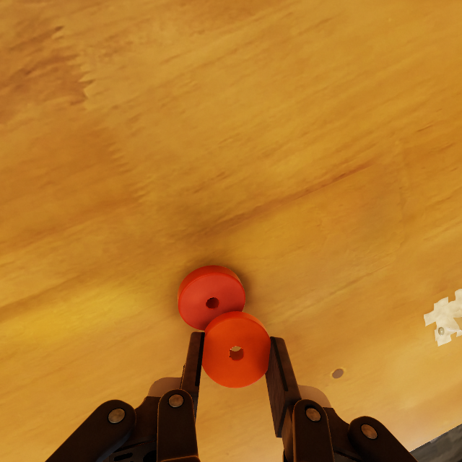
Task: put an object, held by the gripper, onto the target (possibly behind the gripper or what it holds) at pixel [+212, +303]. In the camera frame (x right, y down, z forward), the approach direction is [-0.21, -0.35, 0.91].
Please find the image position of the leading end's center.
(235,344)
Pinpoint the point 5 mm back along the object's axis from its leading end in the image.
(235,349)
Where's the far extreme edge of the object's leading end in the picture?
(243,376)
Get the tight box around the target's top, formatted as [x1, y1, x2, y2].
[178, 273, 246, 331]
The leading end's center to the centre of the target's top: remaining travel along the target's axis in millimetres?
10.2 mm
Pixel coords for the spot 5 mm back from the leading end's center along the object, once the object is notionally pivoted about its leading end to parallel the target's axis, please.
(237,351)
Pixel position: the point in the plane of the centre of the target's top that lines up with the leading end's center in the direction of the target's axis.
(231,331)
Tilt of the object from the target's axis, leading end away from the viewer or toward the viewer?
away
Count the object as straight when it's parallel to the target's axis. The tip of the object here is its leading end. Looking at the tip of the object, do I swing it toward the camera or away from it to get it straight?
Toward
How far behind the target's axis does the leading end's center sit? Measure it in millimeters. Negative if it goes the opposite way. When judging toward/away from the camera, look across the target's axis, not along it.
22.0
